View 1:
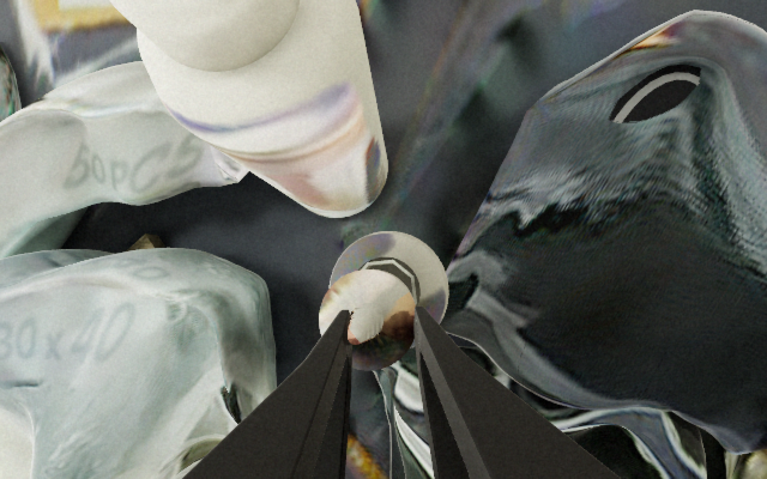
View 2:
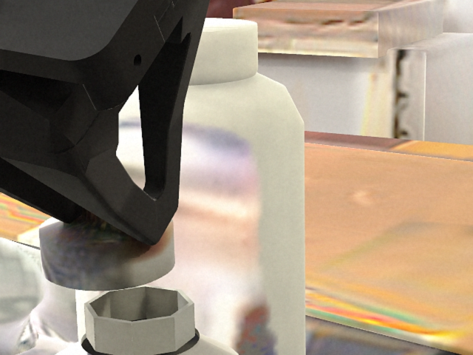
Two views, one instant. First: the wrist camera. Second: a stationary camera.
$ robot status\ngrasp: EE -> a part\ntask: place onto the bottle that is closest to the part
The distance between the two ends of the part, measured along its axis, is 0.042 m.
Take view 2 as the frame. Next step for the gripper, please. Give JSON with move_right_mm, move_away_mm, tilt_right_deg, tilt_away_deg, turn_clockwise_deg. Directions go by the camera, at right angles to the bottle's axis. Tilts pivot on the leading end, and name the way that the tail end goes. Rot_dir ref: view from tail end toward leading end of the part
{"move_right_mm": 8.0, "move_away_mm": 3.9, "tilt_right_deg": 1, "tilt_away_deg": 2, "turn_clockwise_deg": 0}
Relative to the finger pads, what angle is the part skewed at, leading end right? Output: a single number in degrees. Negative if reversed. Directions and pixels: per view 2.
5
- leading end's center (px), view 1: (371, 314)
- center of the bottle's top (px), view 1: (383, 293)
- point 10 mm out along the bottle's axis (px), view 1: (381, 294)
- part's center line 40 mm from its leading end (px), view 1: (355, 335)
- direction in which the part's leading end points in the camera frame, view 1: [0.07, 0.09, 0.99]
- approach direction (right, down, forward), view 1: [0.08, 0.12, 0.99]
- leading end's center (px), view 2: (109, 268)
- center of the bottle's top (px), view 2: (138, 302)
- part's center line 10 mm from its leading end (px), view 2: (107, 234)
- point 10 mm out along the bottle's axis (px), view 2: (137, 269)
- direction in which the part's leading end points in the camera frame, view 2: [0.03, 0.96, 0.27]
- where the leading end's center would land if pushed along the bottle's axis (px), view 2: (111, 309)
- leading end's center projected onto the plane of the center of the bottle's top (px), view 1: (374, 310)
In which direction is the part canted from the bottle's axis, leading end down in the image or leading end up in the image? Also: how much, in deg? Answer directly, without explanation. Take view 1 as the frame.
up, 2°
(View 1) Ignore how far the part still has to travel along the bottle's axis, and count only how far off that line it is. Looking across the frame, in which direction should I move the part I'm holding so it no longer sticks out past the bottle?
To the right.
